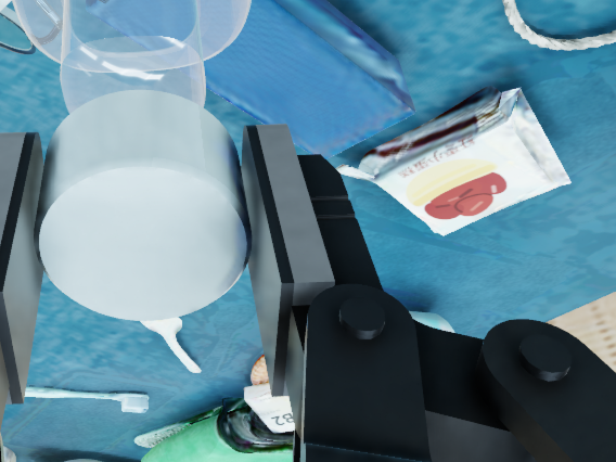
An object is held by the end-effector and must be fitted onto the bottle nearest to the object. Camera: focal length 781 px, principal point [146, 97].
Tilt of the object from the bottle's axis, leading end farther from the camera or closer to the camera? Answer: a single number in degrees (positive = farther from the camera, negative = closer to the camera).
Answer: 14.4
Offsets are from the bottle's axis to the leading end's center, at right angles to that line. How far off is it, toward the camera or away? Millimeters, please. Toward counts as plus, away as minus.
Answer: -7.5 mm
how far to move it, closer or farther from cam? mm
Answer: closer, 7.5 mm
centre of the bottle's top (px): [134, 90]
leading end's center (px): [142, 173]
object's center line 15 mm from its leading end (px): [142, 234]
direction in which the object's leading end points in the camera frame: [0.00, -0.56, 0.83]
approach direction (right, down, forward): [-0.03, -0.75, 0.67]
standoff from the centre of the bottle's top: 12.5 mm
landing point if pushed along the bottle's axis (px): [140, 117]
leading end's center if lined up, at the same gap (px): [135, 146]
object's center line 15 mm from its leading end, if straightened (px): [145, 249]
